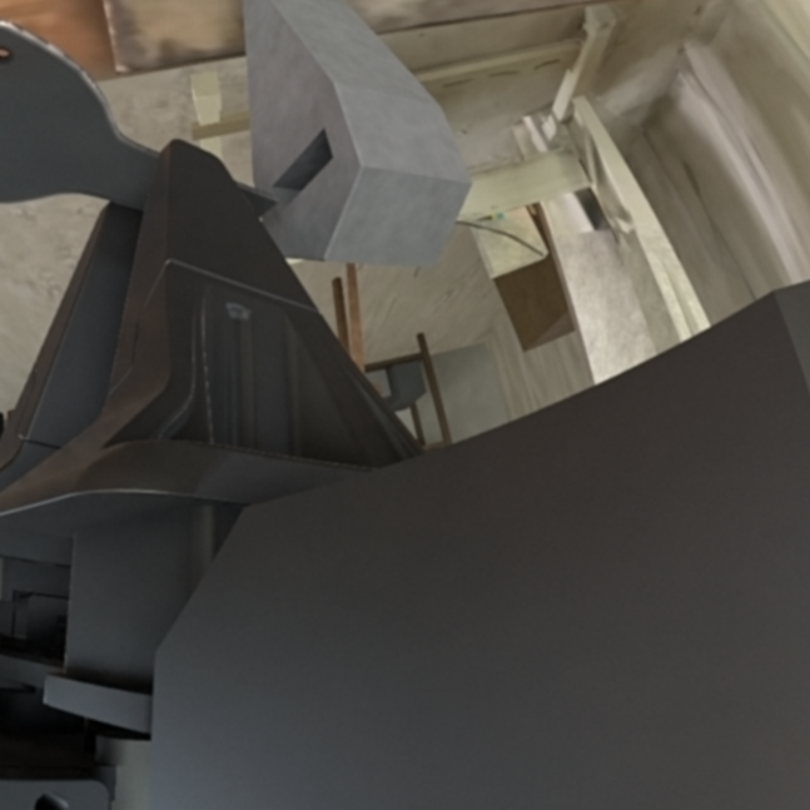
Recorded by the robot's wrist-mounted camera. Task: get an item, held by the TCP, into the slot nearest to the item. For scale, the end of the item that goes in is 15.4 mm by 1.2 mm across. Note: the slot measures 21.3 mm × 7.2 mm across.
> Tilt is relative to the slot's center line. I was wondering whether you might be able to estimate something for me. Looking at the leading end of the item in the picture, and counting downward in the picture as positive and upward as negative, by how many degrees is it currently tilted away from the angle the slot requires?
+9°
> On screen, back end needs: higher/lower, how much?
Lower, 9°
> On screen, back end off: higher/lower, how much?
Higher, 9°
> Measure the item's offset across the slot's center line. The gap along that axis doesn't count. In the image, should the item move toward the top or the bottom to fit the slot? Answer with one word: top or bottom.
top
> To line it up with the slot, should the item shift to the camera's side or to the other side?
the camera's side
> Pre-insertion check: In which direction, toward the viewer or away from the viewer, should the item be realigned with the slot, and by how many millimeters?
Toward the viewer, 6 mm
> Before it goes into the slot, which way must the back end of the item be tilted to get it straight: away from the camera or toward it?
The back end must be tilted 4° away from the camera.
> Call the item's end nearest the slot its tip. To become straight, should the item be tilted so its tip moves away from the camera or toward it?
It should be tilted so its tip moves toward the camera.
